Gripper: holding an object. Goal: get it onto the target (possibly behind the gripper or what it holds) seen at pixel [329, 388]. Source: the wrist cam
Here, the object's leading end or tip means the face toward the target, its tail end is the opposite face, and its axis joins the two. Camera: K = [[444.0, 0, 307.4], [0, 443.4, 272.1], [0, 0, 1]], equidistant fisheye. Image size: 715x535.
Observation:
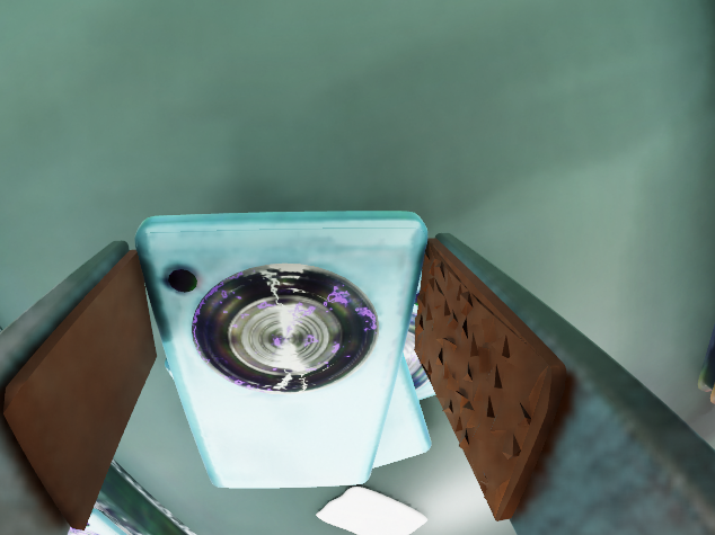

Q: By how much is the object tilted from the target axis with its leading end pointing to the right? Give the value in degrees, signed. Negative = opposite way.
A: -1
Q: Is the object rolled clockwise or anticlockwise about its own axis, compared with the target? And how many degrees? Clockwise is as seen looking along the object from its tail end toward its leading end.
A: clockwise, 21°
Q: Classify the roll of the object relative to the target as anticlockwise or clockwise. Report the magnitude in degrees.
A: clockwise, 21°
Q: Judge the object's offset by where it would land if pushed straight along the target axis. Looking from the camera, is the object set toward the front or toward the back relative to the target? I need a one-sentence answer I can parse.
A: It is set toward the front.
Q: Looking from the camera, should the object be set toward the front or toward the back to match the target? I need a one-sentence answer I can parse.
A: It should be set toward the back.
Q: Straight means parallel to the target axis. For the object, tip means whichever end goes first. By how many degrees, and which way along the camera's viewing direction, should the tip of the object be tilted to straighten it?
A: 11° away from the camera
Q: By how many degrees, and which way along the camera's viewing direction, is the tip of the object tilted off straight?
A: 11° toward the camera
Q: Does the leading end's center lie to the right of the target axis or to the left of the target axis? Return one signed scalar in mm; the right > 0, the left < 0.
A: -13.0
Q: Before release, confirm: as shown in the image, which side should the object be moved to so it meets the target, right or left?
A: Right
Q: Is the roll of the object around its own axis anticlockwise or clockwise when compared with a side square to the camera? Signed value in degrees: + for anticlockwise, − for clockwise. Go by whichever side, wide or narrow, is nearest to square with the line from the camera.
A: 1
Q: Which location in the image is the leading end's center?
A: [286, 385]
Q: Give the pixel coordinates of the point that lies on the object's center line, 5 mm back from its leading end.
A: [286, 400]
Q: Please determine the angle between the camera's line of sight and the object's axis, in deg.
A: 53°
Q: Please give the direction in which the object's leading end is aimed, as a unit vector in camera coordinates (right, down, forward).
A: [-0.05, -0.62, 0.79]
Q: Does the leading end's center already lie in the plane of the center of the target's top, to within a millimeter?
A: no
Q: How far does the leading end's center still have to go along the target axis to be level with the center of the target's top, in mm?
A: 26.5 mm
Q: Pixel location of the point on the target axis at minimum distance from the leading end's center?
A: [335, 445]
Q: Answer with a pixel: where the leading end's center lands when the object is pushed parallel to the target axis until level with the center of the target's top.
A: [287, 329]
